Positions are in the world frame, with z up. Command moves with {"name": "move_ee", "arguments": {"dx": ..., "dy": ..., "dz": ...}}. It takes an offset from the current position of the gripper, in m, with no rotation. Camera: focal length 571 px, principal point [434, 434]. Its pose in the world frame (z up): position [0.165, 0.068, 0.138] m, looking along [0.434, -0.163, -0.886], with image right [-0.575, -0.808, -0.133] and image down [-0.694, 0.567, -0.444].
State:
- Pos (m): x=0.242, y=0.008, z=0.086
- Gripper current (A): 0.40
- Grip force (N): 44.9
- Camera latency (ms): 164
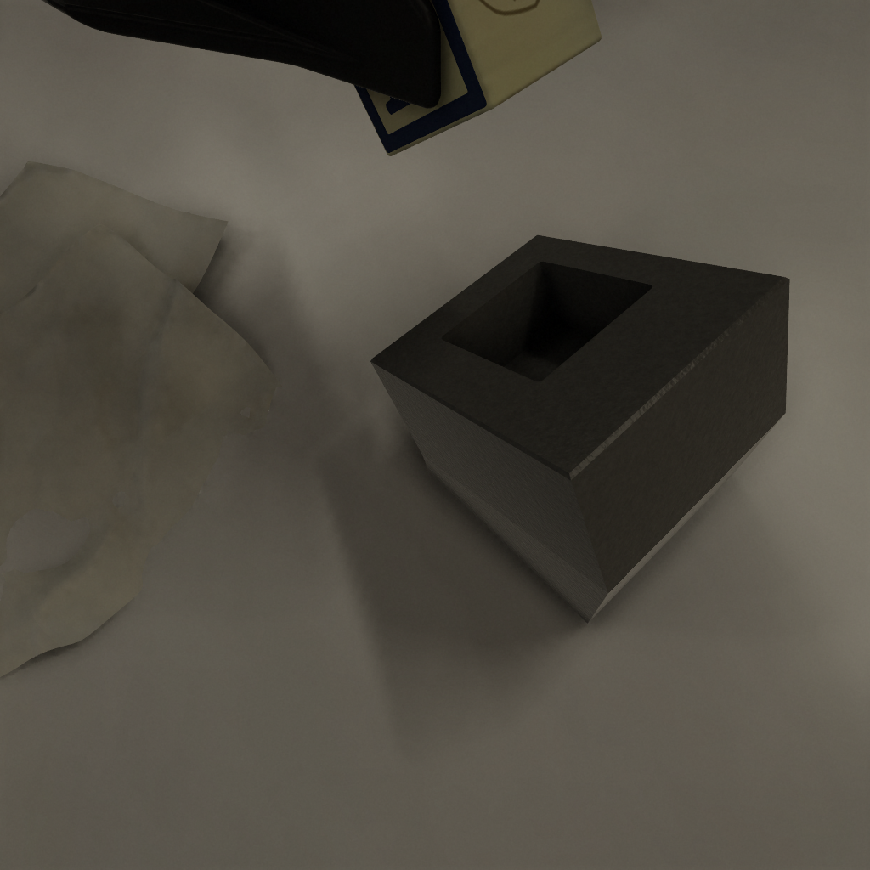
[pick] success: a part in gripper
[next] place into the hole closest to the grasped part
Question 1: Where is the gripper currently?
x=0.242, y=0.008, z=0.086
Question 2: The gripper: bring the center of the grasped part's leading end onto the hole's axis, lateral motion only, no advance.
{"name": "move_ee", "arguments": {"dx": -0.007, "dy": 0.007, "dz": 0.003}}
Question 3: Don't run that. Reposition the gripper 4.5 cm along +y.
{"name": "move_ee", "arguments": {"dx": 0.000, "dy": 0.045, "dz": 0.000}}
